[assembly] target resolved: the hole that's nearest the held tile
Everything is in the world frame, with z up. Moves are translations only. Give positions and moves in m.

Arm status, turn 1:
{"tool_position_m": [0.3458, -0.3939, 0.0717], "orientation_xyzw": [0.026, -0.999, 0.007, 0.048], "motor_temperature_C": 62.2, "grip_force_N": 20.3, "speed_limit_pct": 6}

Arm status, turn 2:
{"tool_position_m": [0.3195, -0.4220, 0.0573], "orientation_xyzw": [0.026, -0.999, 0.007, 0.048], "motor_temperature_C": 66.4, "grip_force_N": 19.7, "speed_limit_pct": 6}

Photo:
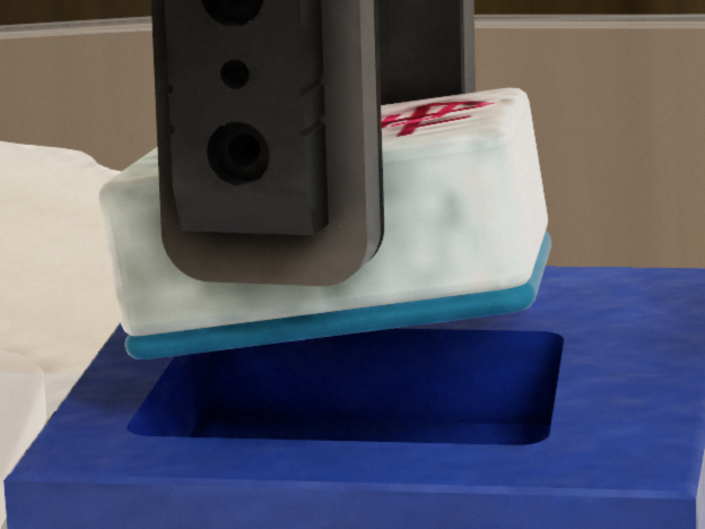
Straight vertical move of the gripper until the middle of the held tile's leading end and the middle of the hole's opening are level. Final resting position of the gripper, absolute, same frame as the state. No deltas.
[0.3195, -0.4220, 0.0483]

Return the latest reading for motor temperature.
66.4 C

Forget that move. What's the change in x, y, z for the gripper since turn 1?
[-0.0263, -0.0281, -0.0144]
